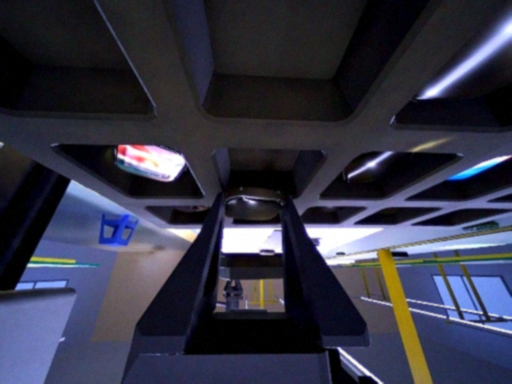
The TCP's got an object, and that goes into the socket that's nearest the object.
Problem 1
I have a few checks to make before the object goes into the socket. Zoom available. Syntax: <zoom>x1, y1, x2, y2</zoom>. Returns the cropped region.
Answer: <zoom>120, 80, 350, 310</zoom>
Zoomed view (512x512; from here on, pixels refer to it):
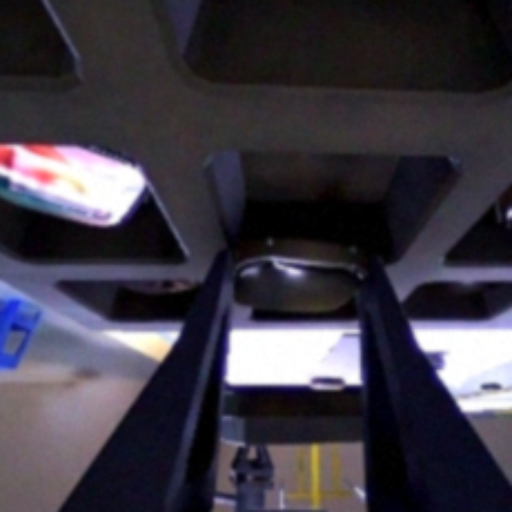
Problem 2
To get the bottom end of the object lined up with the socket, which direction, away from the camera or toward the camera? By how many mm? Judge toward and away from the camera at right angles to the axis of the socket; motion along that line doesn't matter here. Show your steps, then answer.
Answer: Leading end at [295, 260], socket at [324, 224]
Gap along the axis ≈ 2.8 mm
Pushed straight in, it lands at [295, 252]
Its miss has a component of 27.6 px away from the camera
Scale that way ≈ 1.37 px/mm
Offset = 27.6 / 1.37 = 20.1 mm
Final answer: Toward, 20.1 mm
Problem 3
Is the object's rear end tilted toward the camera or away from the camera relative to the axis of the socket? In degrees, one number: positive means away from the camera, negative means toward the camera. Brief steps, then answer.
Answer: If it were straight, the object would be seen about 67° from end-on
It's seen about 68° from end-on
Its rear end leans 68 - 67 = 1° away from the camera, so its leading end points toward the camera
Final answer: 1
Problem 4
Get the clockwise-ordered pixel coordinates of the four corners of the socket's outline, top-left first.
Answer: [200, 150], [473, 158], [395, 266], [232, 264]
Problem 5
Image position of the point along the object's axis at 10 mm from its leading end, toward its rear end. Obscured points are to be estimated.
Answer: [294, 287]
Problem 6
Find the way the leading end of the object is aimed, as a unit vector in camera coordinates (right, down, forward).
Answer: [0.02, -0.91, 0.41]
